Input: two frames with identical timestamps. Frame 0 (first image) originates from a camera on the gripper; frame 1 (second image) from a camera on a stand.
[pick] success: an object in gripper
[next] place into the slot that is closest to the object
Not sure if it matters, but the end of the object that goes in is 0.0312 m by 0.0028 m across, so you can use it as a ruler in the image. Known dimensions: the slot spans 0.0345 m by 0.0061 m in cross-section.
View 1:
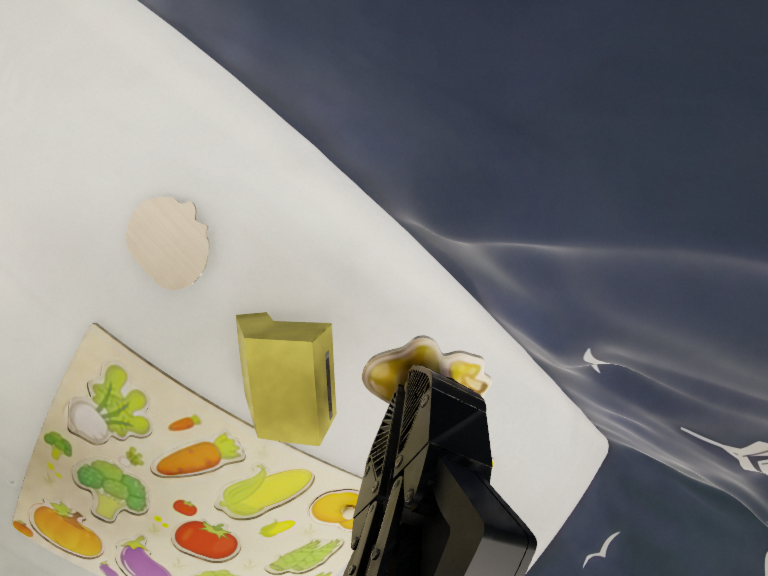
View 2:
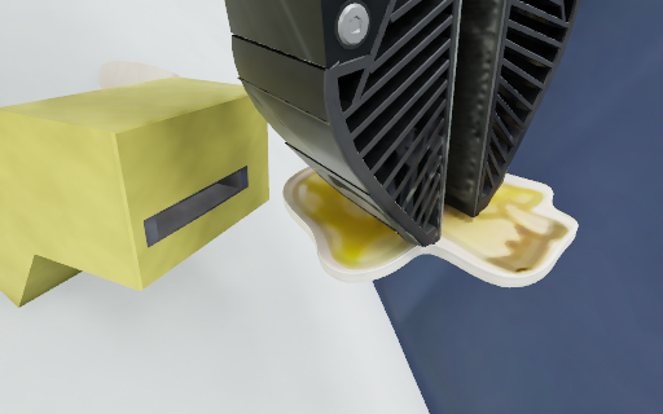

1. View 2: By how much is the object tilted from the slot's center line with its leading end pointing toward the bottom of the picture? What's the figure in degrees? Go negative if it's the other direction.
2
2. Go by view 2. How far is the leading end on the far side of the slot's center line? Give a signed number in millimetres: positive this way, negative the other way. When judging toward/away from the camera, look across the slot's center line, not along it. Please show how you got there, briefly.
View 2: leading end at [288, 183], slot at [204, 201]
View 1: leading end at [362, 376], slot at [329, 386]
Let g be the gap along the axis, d the offset away from view 2's camera, and s the offset downward in view 2
s ≈ -9.4 mm
In view 2 it looks 19.5 mm out along the axis: 0.81 g + 0.59 d + 0.03 s = 19.5
In view 1 it looks -6.4 mm across the axis (down is positive): -1.0 d + 0.06 s = -6.4
Solving: g = 20.2 mm, d = 5.8 mm
So: 5.8
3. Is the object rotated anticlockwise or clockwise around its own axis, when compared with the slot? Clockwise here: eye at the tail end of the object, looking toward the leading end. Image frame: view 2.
Anticlockwise
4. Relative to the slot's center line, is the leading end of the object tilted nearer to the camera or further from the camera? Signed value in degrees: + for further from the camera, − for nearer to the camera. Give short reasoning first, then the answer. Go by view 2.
If it were straight, the object would be seen about 64° from end-on
It's seen about 63° from end-on
Its tail end leans 64 - 63 = 1° nearer to the camera, so its leading end points further from the camera
So: 1
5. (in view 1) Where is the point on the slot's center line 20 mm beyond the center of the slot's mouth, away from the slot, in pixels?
[364, 388]
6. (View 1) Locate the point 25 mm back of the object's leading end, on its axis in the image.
[409, 378]
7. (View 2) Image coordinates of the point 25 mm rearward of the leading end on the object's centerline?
[379, 198]
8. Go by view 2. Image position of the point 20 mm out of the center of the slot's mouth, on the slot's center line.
[269, 217]
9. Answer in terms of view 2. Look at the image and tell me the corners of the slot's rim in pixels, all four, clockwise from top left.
[155, 216], [240, 170], [241, 189], [158, 239]
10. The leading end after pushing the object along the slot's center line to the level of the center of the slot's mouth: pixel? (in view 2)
[224, 170]
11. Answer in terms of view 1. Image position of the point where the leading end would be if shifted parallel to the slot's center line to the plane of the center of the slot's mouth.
[325, 374]
